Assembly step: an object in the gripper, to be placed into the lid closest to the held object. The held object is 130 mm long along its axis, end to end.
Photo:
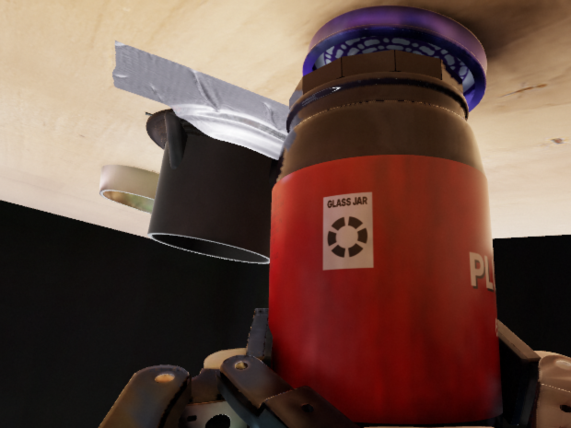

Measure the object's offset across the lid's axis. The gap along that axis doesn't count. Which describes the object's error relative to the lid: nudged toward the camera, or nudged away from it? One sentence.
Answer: It's nudged toward the camera.

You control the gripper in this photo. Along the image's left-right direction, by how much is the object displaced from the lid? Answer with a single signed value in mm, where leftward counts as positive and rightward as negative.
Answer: +5.0 mm

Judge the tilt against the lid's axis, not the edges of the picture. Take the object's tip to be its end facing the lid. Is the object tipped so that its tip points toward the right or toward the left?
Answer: Its tip points toward the left.

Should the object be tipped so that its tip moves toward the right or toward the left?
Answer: Its tip should move toward the right.

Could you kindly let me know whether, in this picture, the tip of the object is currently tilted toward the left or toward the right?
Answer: The tip is tilted toward the left.
